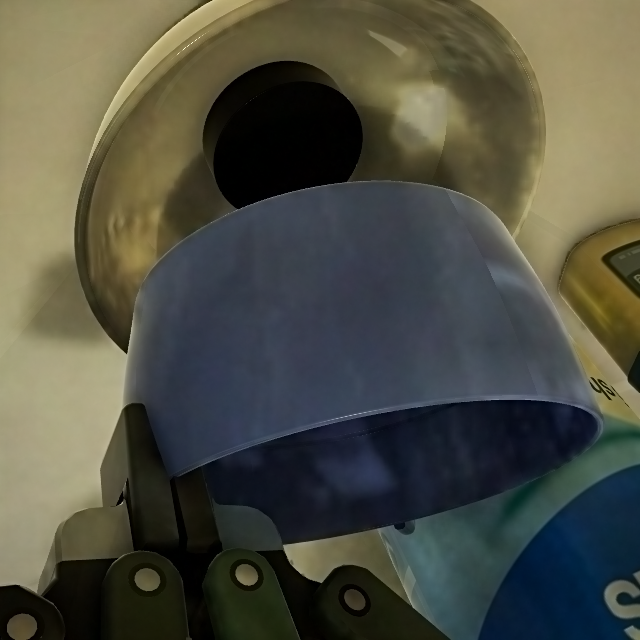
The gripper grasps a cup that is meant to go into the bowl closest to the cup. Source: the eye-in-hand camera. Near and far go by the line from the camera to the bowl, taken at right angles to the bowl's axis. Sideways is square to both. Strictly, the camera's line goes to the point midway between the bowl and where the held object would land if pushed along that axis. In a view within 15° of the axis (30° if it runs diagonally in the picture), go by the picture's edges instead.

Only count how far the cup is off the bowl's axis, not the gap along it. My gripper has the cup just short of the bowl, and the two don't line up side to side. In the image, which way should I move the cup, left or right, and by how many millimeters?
Right, 9.7 mm

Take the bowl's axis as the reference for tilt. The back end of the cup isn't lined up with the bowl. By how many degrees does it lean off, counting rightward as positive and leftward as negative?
-15°

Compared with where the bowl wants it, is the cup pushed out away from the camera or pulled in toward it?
Pulled in

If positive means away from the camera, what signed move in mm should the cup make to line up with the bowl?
+8.6 mm

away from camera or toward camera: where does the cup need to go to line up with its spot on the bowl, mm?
away from camera, 8.6 mm

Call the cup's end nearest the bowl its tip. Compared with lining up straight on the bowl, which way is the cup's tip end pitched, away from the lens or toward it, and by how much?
Toward the lens, 13°

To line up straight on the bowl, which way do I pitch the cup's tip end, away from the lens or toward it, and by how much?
Away from the lens, 13°
